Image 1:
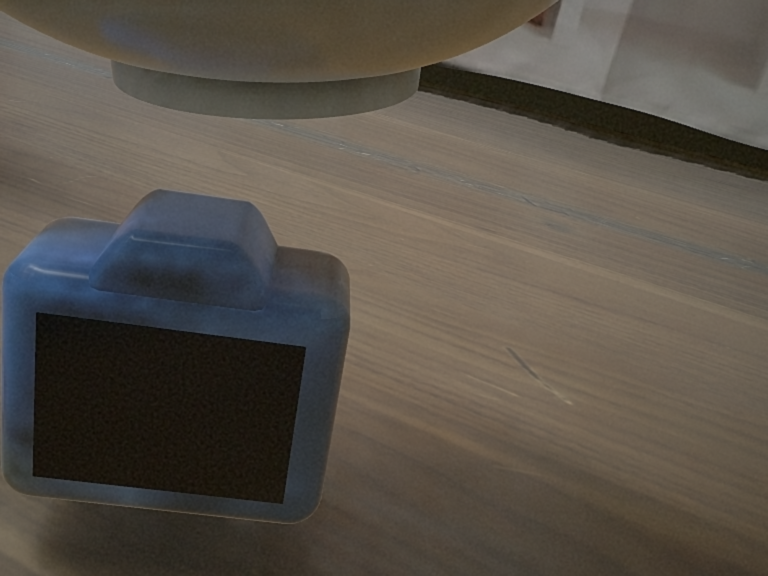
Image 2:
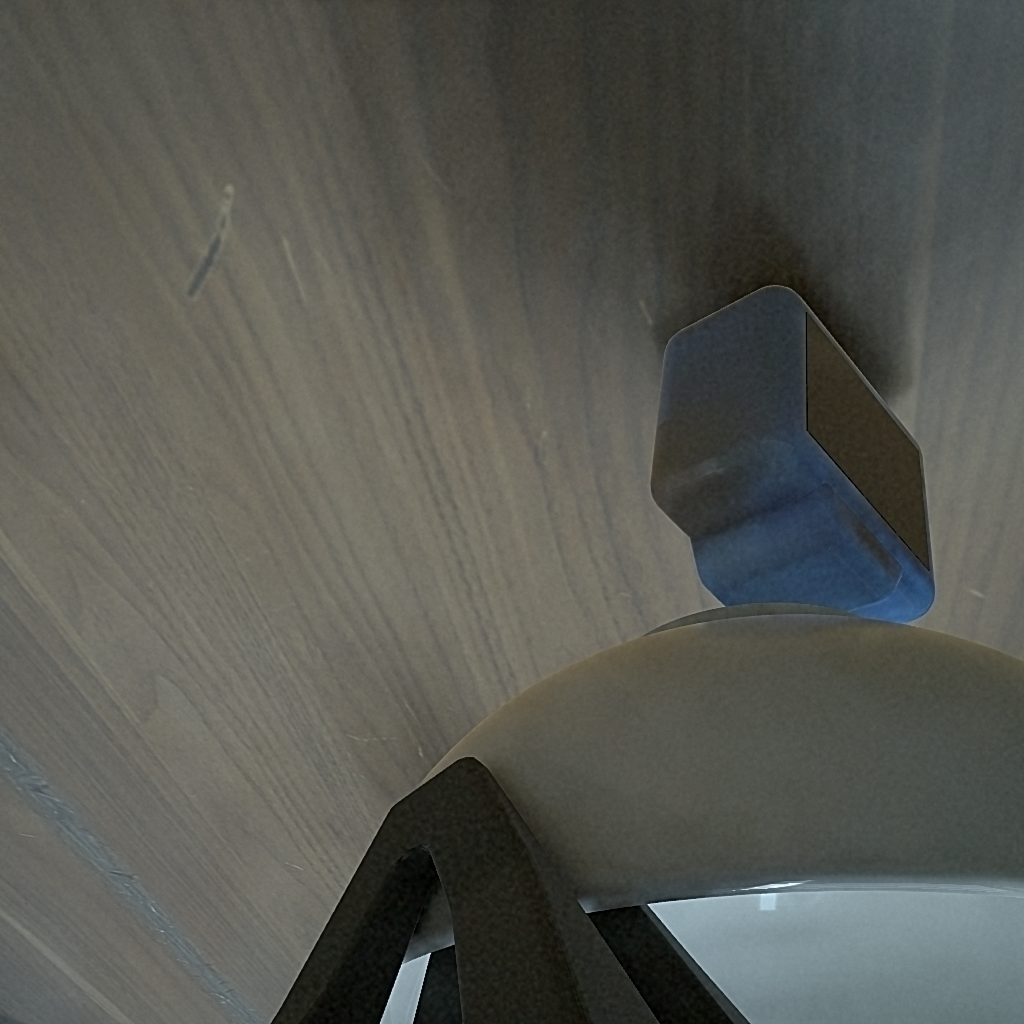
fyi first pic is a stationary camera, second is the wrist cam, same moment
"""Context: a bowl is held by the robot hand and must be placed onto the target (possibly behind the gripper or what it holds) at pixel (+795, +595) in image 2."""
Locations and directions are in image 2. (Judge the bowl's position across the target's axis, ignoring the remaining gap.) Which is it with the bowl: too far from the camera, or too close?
Too close to the camera, 8.5 mm.
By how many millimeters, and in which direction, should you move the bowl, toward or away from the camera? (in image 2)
8.5 mm away from the camera
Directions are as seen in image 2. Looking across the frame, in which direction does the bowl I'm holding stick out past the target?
To the left.
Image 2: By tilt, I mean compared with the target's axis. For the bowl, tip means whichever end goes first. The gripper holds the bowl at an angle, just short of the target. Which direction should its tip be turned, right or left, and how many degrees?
Right, 7 degrees
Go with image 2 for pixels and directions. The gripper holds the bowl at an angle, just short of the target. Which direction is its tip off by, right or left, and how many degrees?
Left, 7 degrees
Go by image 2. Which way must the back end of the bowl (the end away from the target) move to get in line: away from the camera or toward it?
Toward it
